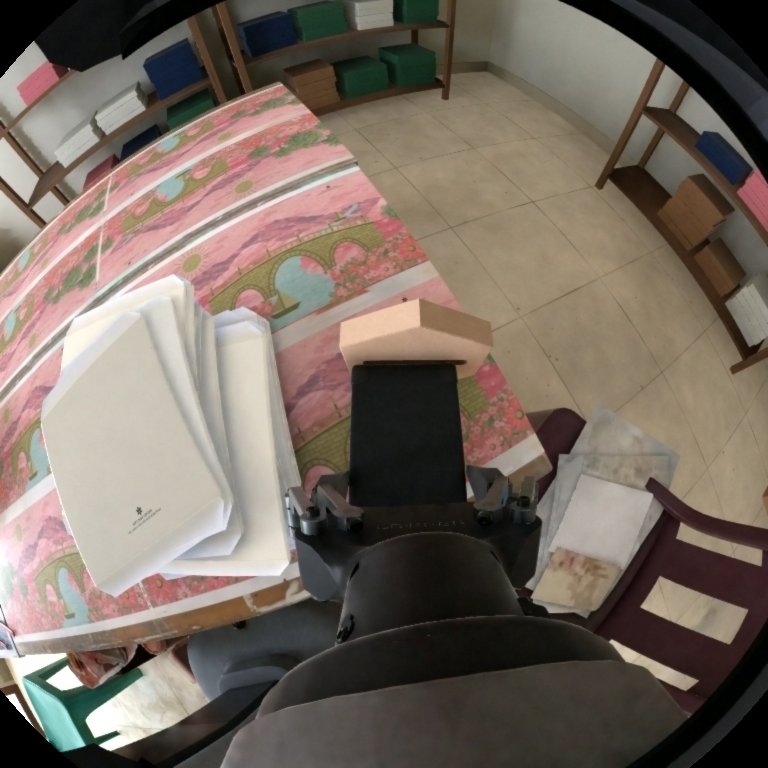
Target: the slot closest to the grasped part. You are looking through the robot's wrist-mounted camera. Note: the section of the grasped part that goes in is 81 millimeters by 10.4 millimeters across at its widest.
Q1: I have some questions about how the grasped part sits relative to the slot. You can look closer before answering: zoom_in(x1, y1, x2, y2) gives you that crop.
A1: zoom_in(290, 300, 540, 550)
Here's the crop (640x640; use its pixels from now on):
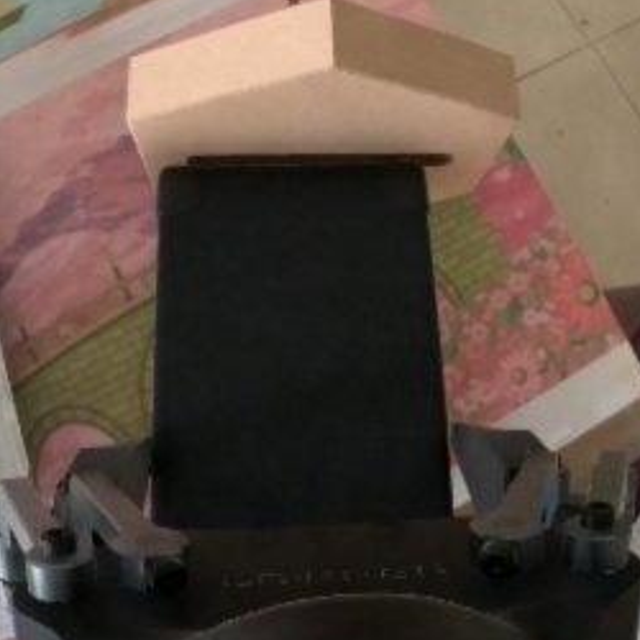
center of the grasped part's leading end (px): [291, 165]
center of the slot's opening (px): [320, 160]
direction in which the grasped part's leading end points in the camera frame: [-0.01, -0.89, 0.45]
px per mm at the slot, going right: 3.3
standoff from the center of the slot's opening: 1.7 mm
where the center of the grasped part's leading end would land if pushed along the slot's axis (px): [291, 160]
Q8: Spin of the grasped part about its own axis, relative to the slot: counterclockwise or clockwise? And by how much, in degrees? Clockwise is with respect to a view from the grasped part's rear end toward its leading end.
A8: clockwise, 1°
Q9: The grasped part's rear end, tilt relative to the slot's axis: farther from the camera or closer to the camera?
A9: closer
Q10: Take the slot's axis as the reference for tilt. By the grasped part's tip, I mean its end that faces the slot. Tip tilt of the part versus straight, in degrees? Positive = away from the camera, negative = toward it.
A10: +9°
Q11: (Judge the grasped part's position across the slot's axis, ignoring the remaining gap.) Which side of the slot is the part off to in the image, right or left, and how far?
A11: Left, 9.0 mm
